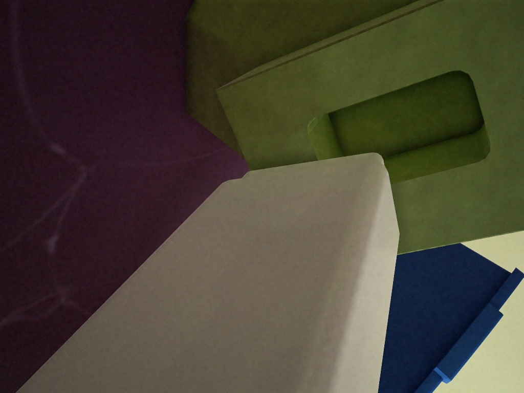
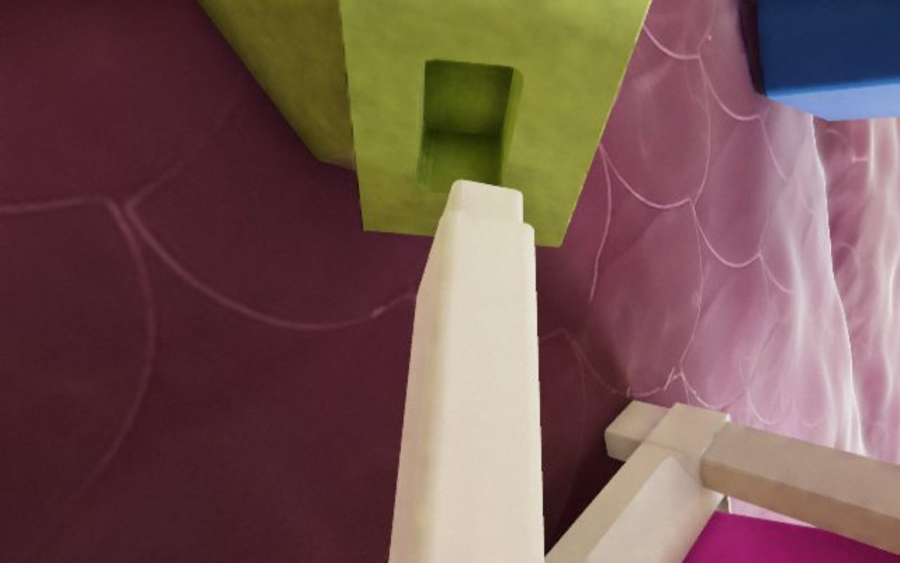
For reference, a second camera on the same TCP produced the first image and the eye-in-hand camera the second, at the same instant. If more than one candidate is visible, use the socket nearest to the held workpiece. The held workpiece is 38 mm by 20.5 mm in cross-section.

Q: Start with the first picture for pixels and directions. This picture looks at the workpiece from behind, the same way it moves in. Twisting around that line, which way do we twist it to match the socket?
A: Counterclockwise.
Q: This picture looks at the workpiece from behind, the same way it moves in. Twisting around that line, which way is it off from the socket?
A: Clockwise.
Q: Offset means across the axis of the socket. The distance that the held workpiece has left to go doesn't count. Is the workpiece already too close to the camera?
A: No
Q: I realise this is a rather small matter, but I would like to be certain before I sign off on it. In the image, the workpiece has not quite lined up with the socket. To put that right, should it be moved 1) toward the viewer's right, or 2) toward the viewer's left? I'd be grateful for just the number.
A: 1
